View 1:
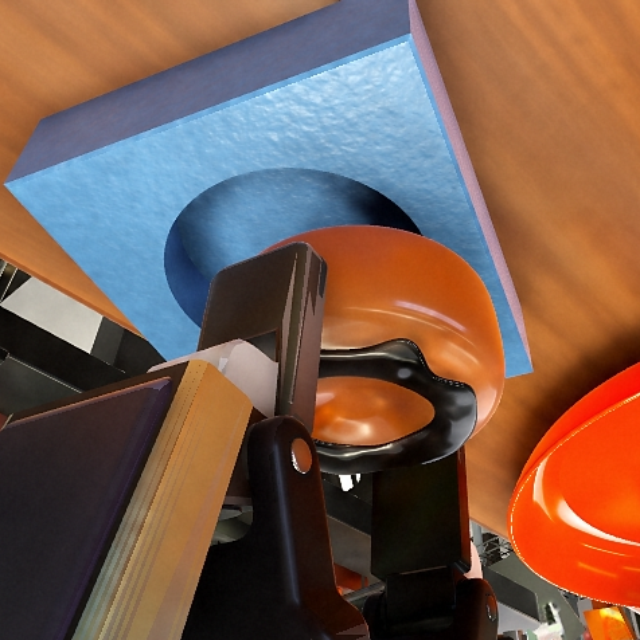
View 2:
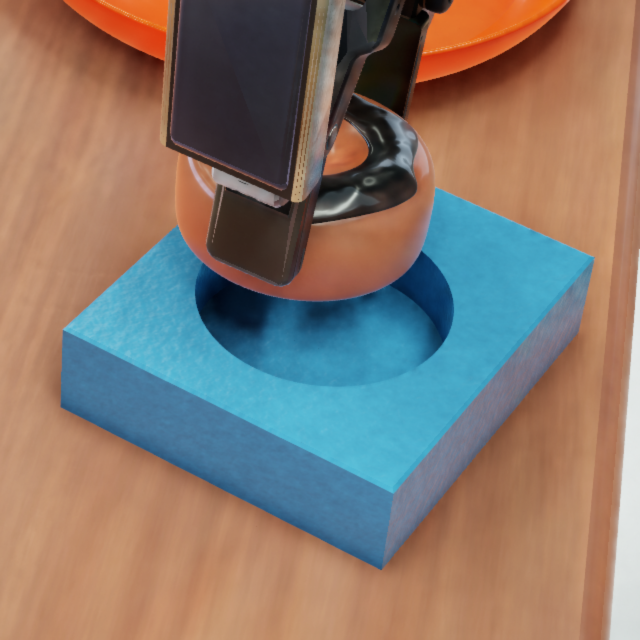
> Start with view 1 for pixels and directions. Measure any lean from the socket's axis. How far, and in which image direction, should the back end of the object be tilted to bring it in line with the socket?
1.6° to the left

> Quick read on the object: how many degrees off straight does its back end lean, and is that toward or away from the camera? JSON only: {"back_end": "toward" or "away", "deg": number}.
{"back_end": "away", "deg": 3.1}

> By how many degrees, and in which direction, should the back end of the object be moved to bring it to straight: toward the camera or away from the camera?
3.1°, toward the camera

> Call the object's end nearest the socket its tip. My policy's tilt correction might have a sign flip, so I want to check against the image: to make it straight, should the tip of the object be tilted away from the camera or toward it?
The tip should be tilted away from the camera.

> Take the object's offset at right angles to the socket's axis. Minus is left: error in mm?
13.5 mm

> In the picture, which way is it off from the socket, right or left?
right

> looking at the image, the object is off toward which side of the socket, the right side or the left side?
the right side
